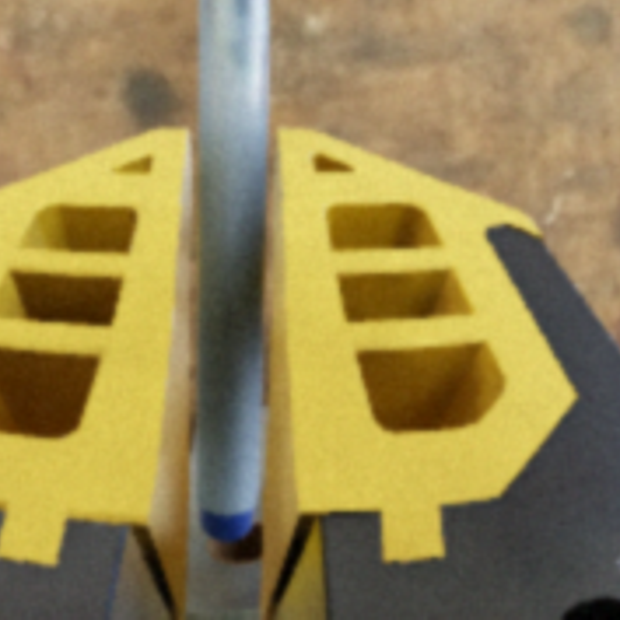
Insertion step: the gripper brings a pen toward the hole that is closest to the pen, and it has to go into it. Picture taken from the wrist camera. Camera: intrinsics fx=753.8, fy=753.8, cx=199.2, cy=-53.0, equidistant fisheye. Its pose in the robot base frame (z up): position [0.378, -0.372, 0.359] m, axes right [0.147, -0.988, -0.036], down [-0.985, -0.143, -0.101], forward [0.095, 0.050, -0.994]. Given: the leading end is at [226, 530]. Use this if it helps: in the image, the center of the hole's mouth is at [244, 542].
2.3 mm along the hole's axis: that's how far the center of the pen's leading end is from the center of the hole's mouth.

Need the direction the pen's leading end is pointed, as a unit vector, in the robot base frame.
[-0.99, -0.14, -0.03]

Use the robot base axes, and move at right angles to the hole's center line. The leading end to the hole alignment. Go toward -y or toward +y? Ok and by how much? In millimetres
2 mm -y

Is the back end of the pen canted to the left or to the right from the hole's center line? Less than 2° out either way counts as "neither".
Right

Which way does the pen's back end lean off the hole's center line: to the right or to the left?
Right

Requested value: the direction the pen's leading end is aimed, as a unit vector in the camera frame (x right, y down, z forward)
[0.00, 1.00, -0.07]

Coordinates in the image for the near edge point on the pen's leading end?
[228, 545]

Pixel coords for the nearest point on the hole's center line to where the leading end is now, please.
[242, 531]

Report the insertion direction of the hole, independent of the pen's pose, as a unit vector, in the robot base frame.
[-0.95, -0.30, 0.00]

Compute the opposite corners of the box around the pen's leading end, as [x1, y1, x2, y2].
[200, 516, 251, 545]

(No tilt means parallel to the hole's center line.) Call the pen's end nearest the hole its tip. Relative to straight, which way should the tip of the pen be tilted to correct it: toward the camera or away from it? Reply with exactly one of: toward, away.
toward

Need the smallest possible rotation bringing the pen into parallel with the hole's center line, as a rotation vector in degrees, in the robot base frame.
[0, 2, 9]

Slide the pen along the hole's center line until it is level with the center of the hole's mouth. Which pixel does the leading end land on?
[228, 540]

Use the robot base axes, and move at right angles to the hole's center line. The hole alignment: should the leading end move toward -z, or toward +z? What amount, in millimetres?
1 mm +z

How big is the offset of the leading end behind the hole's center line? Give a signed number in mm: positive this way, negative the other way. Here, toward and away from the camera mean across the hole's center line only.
1

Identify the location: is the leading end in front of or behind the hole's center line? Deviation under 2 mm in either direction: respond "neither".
neither

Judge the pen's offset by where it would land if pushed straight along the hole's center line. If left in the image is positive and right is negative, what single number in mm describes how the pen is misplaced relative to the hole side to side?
+2 mm

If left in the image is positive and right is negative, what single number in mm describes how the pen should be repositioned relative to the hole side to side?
-2 mm

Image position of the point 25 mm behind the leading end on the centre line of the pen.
[229, 403]

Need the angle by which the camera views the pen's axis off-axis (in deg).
50

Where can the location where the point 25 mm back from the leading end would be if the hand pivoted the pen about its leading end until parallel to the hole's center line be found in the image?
[200, 402]

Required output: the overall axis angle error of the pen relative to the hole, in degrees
10
